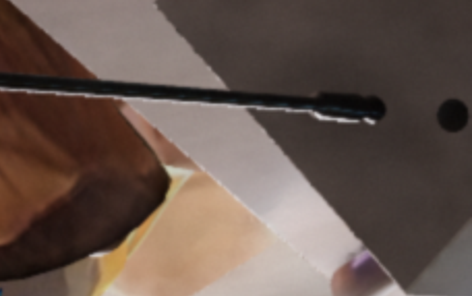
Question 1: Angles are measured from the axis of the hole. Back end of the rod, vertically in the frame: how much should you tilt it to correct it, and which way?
3°, up
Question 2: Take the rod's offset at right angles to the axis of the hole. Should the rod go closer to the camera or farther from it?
Closer
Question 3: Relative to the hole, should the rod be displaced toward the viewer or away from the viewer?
Toward the viewer
